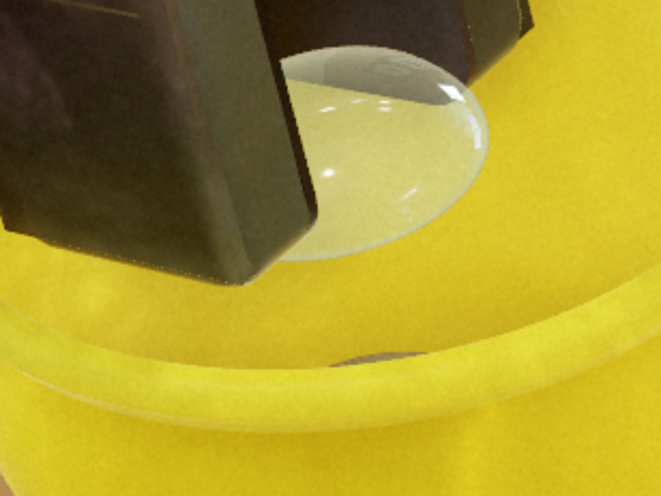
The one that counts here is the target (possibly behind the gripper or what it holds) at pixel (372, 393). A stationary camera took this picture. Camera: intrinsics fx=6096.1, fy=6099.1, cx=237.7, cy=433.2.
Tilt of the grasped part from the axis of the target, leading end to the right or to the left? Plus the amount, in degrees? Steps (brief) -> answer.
Leading end at (338,192)
10 mm back along its center line: (309,60)
If it were straight, that would be at (317,61)
The difference has a component of 7.3 px to the left
At about 15.73 px/mm, that's 7.3 / 15.73 = 0.5 mm
Its tail end leans asin(0.5 / 10) = 3° that way, so its leading end points to the right
Final answer: right, 3°
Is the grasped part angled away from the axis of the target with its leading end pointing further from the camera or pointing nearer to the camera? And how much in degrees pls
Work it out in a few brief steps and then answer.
Leading end at (338,192)
10 mm back along its center line: (309,60)
If it were straight, that would be at (317,61)
The difference has a component of 2.7 px further from the camera
At about 8.26 px/mm, that's 2.7 / 8.26 = 0.3 mm
Its tail end leans asin(0.3 / 10) = 2° that way, so its leading end points nearer to the camera
Final answer: nearer, 2°
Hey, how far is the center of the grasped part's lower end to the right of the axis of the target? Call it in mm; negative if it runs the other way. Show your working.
Leading end at (338,192), target at (372,393)
Gap along the axis ≈ 15.9 mm
Pushed straight on, it lands at (371,391)
Its miss has a component of 0.3 px to the left
Scale that way ≈ 15.16 px/mm
Offset = 0.3 / 15.16 = 0.0 mm
Final answer: 0.0
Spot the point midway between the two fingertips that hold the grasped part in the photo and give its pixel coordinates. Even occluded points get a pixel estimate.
(268,139)
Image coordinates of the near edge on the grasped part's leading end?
(351,272)
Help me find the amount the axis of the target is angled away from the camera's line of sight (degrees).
55°
